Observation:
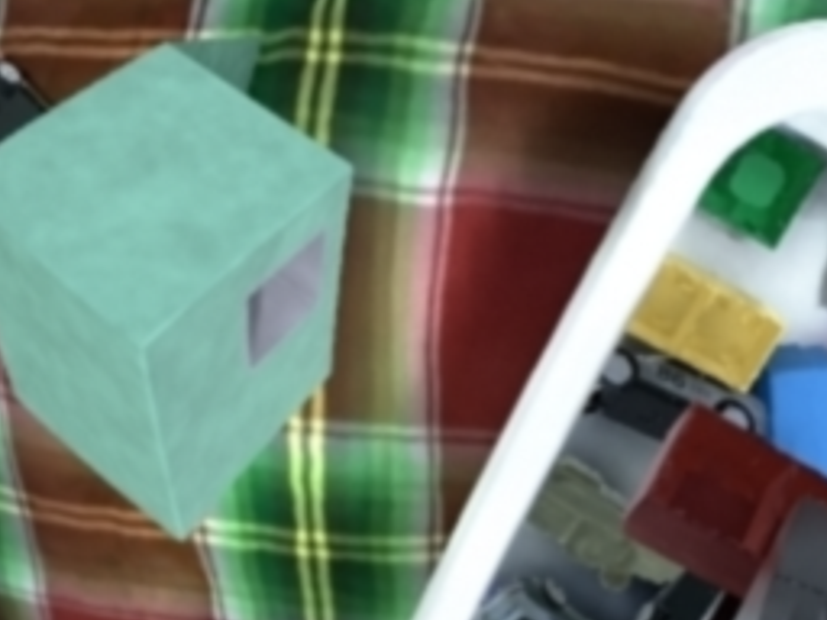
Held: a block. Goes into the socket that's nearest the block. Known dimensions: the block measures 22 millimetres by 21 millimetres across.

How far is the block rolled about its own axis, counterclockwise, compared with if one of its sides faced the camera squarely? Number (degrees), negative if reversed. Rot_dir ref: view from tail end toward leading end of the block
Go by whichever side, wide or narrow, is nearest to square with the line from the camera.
-27
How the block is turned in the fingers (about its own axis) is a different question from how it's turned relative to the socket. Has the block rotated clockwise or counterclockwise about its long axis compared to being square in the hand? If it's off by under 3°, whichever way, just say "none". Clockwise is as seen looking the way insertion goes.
Counterclockwise
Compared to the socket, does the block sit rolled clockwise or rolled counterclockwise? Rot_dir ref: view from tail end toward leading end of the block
Counterclockwise
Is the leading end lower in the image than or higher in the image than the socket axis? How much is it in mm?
Higher, 10.1 mm
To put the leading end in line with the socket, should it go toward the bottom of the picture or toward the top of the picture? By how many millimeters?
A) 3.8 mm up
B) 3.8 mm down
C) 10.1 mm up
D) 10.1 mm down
D
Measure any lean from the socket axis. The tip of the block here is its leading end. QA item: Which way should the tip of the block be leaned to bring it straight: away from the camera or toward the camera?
The tip should be leaned 4° away from the camera.
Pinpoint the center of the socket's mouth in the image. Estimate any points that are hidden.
(285, 300)
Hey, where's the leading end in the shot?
(652, 466)
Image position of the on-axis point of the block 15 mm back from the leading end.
(723, 507)
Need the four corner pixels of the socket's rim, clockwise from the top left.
(247, 297), (325, 228), (318, 303), (249, 372)
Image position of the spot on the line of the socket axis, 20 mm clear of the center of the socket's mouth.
(365, 355)
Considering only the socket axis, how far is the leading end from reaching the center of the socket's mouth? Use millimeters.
77.0 mm
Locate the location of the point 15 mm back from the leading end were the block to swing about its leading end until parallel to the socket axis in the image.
(724, 506)
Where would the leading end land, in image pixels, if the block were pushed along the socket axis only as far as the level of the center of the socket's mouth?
(312, 256)
